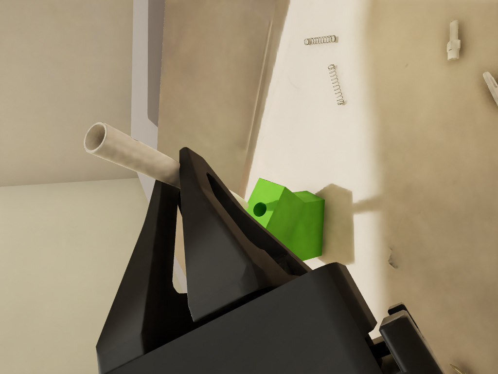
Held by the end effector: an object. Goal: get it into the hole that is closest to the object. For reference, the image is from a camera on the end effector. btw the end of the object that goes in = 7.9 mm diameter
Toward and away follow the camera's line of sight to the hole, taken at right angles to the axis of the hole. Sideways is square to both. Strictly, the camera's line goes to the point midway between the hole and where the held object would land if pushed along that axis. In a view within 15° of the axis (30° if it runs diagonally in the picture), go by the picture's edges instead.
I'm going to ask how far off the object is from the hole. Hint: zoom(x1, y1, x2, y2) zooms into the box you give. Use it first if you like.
zoom(190, 160, 290, 260)
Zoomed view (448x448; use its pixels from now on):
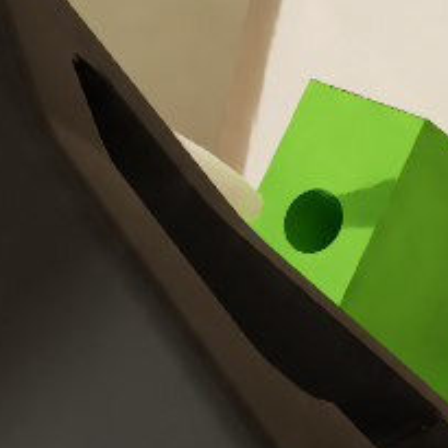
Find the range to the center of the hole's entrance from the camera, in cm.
18.5 cm
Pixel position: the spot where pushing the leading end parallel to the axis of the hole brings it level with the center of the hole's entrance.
[285, 225]
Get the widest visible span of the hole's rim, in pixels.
68
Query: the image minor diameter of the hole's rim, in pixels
56
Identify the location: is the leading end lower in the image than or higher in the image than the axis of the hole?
lower
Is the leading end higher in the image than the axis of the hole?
no
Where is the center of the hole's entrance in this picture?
[313, 220]
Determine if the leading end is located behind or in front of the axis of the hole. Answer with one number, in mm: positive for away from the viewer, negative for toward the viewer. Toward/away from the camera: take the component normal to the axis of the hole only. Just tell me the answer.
3.9
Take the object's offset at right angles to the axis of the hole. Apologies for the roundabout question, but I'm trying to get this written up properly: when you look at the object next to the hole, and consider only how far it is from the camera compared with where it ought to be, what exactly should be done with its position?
Move it closer to the camera
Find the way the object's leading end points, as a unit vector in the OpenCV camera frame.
[0.42, 0.26, 0.87]
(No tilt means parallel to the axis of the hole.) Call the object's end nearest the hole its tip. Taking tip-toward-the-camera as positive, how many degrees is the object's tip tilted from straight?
-7.9 degrees
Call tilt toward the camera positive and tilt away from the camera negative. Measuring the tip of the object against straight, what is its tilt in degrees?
-7.9°
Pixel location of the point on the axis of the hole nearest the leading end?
[278, 201]
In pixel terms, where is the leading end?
[249, 206]
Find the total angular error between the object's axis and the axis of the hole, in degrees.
8.1
